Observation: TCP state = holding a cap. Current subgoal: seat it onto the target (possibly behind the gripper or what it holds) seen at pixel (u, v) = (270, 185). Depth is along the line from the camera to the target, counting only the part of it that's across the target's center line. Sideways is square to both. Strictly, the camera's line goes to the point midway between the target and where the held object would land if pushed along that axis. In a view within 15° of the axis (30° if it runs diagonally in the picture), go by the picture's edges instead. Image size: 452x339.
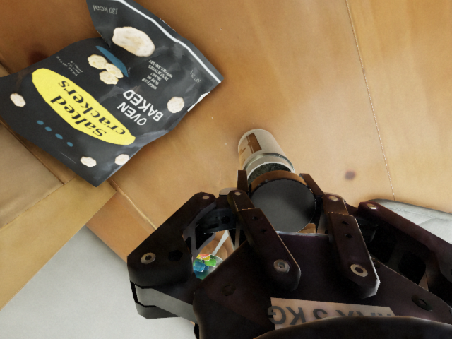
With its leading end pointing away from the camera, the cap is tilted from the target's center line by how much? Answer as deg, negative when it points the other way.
3

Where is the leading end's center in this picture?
(276, 199)

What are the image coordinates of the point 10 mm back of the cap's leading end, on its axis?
(279, 207)

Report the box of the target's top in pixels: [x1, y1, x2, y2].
[245, 161, 296, 206]

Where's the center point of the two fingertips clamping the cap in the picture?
(271, 182)

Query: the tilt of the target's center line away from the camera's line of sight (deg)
32°

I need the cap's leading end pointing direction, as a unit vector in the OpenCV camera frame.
[0.04, -0.39, 0.92]

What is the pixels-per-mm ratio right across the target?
1.3

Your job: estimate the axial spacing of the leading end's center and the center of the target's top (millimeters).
18.9 mm

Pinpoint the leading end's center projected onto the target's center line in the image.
(275, 198)

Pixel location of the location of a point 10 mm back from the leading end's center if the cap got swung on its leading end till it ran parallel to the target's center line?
(280, 208)
